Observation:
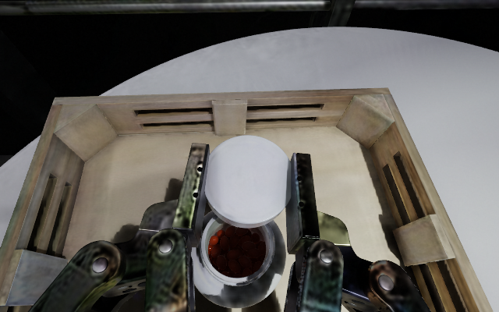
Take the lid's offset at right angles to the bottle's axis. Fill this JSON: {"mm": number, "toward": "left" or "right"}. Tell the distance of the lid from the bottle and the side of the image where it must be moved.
{"mm": 1.7, "toward": "left"}

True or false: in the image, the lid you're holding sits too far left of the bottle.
False

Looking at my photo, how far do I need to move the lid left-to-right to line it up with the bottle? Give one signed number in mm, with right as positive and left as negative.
-1.7 mm

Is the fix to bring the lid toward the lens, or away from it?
Toward the lens, 23.0 mm.

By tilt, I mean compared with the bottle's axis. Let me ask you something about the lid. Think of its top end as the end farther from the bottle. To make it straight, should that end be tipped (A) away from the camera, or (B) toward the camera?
A

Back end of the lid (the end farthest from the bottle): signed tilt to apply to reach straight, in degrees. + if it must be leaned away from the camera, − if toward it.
6.1°

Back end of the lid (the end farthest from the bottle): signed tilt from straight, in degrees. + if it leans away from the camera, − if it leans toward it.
-6.1°
